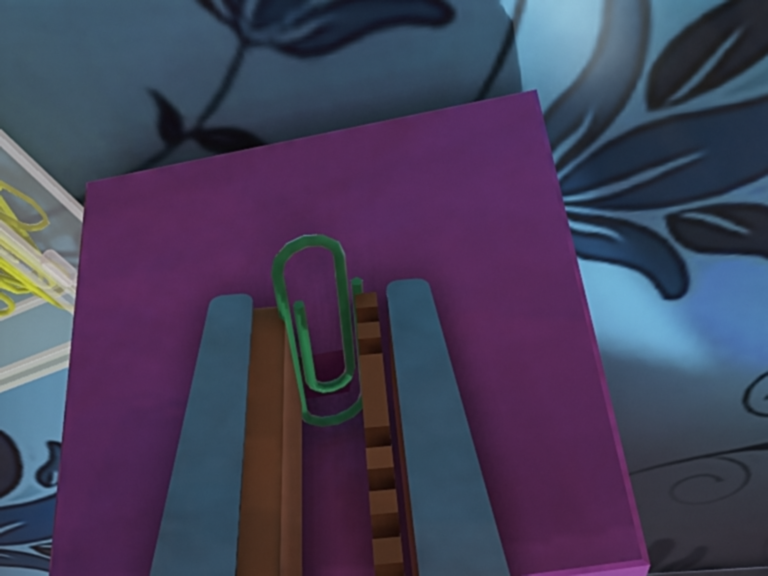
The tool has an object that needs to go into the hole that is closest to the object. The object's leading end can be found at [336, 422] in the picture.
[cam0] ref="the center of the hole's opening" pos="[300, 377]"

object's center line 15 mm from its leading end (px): [326, 338]
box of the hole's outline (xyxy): [249, 348, 354, 408]
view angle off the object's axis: 33 deg
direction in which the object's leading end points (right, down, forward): [0.03, 0.66, 0.75]
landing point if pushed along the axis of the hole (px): [339, 425]
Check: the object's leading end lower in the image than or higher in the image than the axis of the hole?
lower
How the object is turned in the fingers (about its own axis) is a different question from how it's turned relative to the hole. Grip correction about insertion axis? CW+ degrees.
+14°
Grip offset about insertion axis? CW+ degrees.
-14°
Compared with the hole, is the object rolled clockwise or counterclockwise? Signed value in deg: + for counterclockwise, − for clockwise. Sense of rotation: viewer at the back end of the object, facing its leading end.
15
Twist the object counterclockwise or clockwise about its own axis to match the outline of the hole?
clockwise
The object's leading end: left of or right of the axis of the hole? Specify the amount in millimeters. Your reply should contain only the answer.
4.8 mm right
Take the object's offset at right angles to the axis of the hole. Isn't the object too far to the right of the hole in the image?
Yes
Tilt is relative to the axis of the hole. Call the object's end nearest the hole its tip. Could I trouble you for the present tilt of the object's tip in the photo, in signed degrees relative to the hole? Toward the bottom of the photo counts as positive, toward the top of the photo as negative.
+13°
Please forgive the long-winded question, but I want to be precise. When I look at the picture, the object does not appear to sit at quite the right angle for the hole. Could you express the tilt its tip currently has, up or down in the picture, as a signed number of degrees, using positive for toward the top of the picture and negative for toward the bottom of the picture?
-13°
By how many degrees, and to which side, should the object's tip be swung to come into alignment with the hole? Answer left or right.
9 degrees, right
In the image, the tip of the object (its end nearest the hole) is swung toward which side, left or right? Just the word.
left
